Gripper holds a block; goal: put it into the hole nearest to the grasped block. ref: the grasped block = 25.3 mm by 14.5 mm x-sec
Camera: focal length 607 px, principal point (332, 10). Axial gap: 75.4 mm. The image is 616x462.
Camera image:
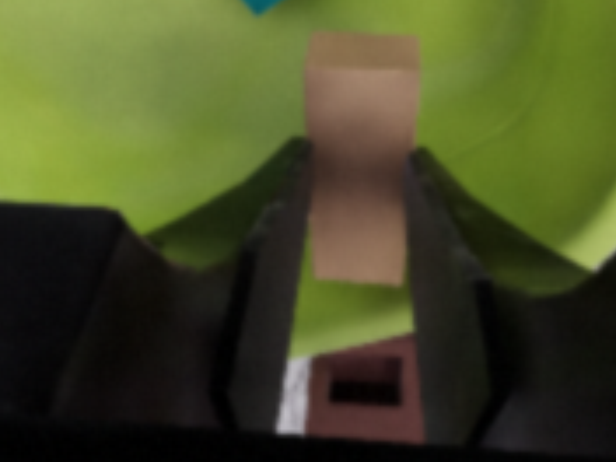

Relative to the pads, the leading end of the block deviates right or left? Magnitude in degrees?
0°

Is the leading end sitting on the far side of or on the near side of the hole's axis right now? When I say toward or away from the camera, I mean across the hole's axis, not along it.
Far side

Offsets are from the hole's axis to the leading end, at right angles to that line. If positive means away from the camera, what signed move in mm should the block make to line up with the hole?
-5.2 mm

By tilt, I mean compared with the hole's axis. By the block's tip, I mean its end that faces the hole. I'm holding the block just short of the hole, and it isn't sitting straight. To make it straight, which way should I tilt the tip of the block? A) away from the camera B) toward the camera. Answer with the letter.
A

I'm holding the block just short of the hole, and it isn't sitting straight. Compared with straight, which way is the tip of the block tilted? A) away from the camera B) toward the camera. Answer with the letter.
B

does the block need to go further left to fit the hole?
no

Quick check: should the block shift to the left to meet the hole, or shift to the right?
It should shift to the right.

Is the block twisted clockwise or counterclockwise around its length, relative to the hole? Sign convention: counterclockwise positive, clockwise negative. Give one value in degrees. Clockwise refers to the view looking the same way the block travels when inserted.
-2

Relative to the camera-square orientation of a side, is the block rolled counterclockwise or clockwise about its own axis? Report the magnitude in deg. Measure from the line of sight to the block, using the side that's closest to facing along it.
Clockwise, 3°

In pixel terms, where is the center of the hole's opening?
(364, 378)

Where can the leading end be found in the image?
(358, 260)

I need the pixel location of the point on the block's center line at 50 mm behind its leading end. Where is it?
(361, 132)

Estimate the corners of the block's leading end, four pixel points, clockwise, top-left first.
(318, 235), (403, 242), (403, 287), (311, 279)

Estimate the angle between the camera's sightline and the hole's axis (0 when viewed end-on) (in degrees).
19°

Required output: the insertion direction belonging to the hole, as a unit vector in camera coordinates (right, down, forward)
[0.02, 0.76, 0.65]

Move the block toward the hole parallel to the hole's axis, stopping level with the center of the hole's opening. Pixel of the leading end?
(356, 362)
